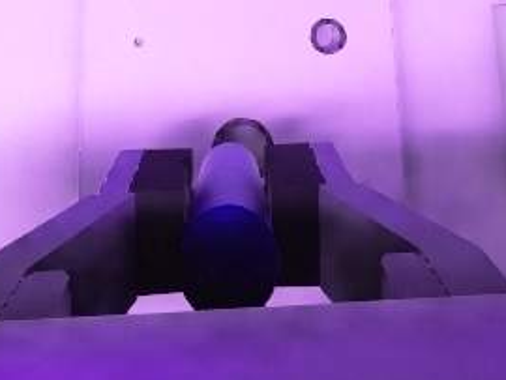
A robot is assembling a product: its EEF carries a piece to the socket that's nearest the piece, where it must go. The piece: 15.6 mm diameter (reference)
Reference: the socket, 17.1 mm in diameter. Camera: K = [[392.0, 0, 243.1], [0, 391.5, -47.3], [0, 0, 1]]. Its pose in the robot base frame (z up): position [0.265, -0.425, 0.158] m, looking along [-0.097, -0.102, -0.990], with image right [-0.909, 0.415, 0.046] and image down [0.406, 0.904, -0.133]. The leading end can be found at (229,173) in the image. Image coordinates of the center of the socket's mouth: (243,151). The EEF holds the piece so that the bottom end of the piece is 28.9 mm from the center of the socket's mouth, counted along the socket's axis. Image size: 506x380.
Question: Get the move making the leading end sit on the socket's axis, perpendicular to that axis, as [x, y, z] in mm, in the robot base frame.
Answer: [-2.7, 6.2, 0.0]
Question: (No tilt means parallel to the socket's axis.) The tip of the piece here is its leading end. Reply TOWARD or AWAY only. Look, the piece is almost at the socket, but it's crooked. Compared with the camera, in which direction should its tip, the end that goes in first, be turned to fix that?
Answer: TOWARD
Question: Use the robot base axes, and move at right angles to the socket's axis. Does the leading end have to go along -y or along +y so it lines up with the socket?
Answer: +y
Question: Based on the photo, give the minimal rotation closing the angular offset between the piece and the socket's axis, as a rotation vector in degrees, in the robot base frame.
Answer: [-7, 2, 0]
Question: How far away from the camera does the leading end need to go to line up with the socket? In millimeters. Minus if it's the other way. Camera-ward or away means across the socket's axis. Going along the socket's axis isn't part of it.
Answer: 5
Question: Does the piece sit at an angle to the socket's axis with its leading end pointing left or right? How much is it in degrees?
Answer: 0 degrees
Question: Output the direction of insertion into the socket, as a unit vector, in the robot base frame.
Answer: [0.00, 0.00, -1.00]
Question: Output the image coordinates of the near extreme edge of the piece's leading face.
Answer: (227,142)
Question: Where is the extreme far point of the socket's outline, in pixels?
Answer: (245,177)
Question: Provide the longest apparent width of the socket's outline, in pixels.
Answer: 53 px
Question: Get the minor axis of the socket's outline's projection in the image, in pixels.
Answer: 49 px
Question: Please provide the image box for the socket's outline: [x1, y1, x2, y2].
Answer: [218, 125, 268, 177]
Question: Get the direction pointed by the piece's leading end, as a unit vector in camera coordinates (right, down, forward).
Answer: [-0.03, 0.26, 0.97]
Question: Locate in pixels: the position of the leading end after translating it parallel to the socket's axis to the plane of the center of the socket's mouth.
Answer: (228,137)
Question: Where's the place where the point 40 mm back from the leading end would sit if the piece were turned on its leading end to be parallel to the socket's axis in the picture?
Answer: (231,271)
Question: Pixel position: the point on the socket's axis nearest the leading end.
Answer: (248,190)
